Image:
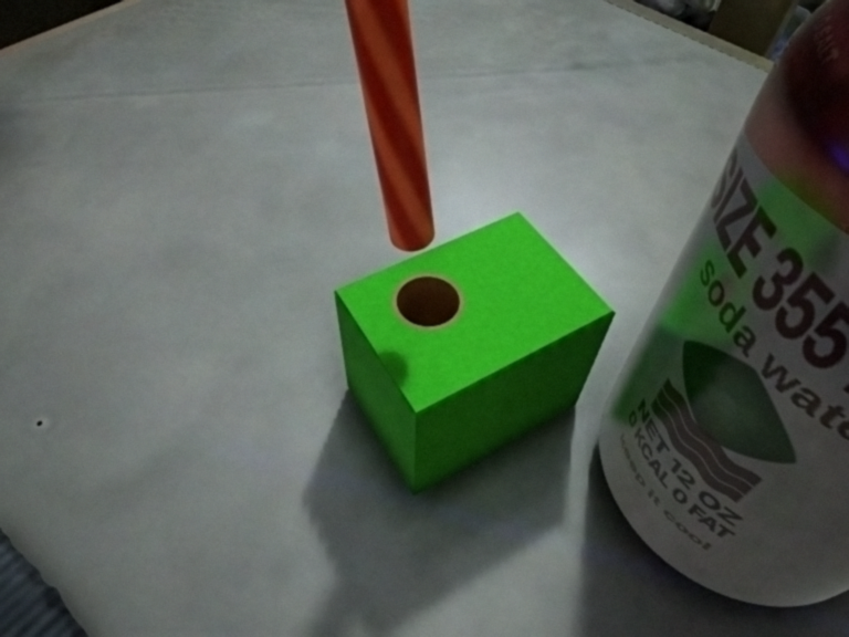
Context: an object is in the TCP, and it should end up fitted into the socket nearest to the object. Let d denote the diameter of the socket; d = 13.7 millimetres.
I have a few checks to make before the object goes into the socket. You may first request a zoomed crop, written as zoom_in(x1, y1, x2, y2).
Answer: zoom_in(270, 110, 580, 420)
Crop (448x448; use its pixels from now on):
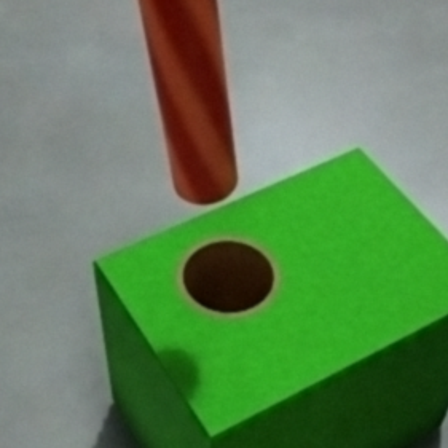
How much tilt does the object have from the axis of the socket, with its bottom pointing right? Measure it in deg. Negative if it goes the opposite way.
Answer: 7
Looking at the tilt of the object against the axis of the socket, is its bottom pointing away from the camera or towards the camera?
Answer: towards
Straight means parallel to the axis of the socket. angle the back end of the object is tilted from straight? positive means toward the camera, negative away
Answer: -3°
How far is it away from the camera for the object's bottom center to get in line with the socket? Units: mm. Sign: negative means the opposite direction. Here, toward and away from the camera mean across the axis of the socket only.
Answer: 1.0
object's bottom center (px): (206, 184)
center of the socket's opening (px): (228, 275)
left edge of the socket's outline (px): (182, 274)
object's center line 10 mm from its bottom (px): (197, 124)
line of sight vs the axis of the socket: 38 degrees
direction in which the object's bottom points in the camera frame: [0.10, 0.64, 0.76]
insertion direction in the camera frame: [-0.02, 0.59, 0.80]
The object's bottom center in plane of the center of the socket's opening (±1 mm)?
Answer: no
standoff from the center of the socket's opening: 20.8 mm
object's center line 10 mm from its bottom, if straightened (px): (206, 127)
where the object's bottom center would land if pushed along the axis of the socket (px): (205, 280)
